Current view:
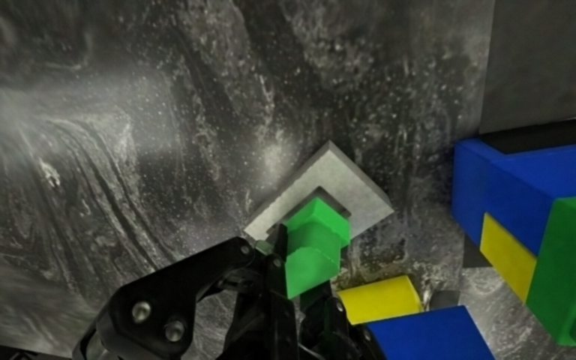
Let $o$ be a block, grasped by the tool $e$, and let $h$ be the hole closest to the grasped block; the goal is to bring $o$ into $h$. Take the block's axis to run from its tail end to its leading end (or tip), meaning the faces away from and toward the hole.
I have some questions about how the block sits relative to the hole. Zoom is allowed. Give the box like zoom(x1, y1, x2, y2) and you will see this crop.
zoom(210, 150, 380, 320)
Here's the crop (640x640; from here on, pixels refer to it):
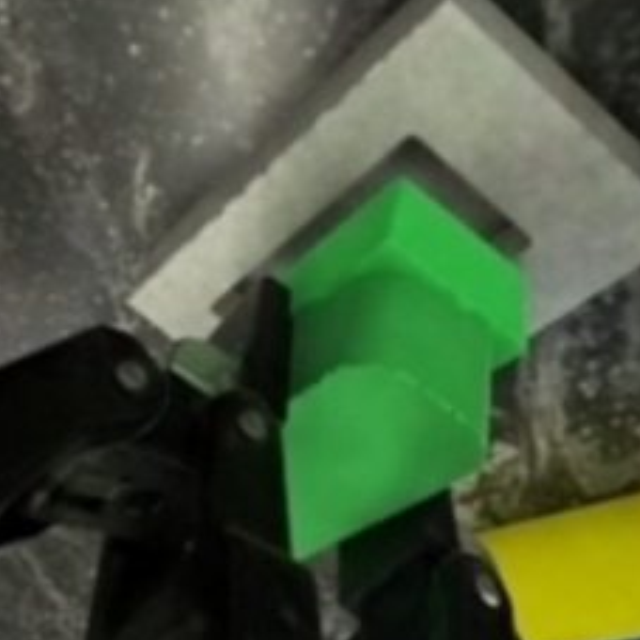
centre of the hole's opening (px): [360, 277]
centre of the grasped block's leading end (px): [354, 307]
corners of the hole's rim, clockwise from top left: [206, 308], [411, 131], [535, 242], [317, 396]
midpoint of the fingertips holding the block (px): [321, 366]
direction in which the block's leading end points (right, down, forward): [0.24, -0.51, 0.83]
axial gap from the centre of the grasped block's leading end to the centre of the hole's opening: 12.5 mm
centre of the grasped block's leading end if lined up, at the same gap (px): [353, 315]
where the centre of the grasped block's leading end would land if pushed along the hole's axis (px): [361, 269]
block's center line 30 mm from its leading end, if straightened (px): [334, 423]
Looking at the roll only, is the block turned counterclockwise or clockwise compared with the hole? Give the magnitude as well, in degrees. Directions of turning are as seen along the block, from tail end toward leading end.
counterclockwise, 2°
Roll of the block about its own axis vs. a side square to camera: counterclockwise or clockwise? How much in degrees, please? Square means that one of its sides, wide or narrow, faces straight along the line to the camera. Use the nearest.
clockwise, 30°
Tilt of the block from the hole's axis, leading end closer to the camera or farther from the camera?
closer
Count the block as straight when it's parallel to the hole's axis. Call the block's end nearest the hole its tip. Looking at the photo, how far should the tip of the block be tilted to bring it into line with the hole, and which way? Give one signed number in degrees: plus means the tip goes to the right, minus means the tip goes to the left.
-3°
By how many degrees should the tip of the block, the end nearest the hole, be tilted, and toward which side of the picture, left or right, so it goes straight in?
3° to the left
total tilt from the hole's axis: 6°
